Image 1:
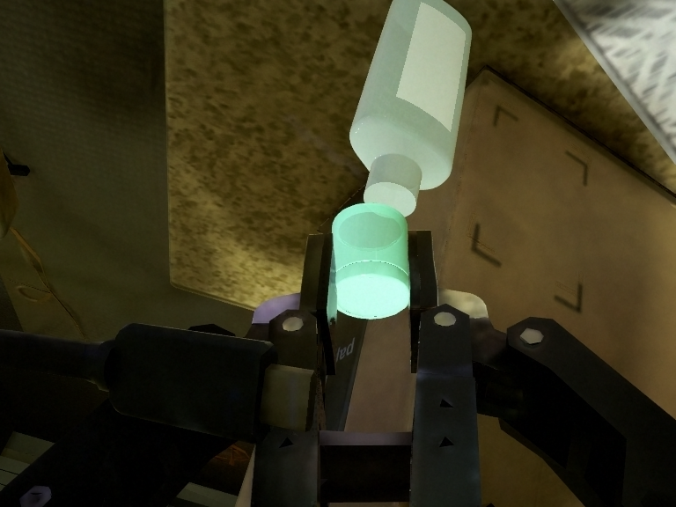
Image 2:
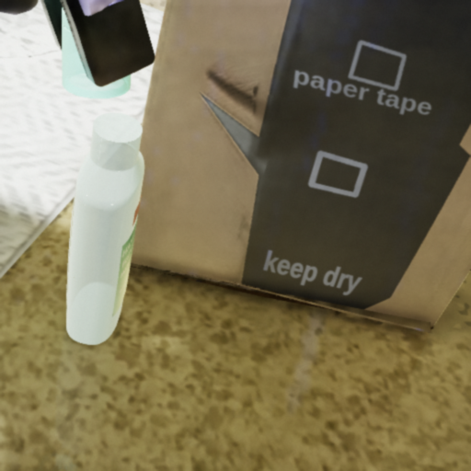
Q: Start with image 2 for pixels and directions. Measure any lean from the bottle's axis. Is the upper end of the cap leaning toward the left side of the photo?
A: Yes
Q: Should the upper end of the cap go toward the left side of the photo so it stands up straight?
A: No
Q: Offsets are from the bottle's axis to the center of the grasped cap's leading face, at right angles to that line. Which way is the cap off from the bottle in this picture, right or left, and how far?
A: Left, 8.7 mm
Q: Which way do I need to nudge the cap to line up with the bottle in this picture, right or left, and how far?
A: Right, 8.7 mm
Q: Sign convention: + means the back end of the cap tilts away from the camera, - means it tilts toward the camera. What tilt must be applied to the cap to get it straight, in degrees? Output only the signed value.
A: -11
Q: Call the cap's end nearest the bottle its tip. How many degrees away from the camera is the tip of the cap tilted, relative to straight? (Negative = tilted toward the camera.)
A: -11°
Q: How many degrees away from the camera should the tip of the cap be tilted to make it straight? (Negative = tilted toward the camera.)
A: 11°
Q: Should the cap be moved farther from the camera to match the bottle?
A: Yes
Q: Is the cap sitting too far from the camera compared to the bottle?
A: No
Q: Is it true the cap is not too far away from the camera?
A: Yes
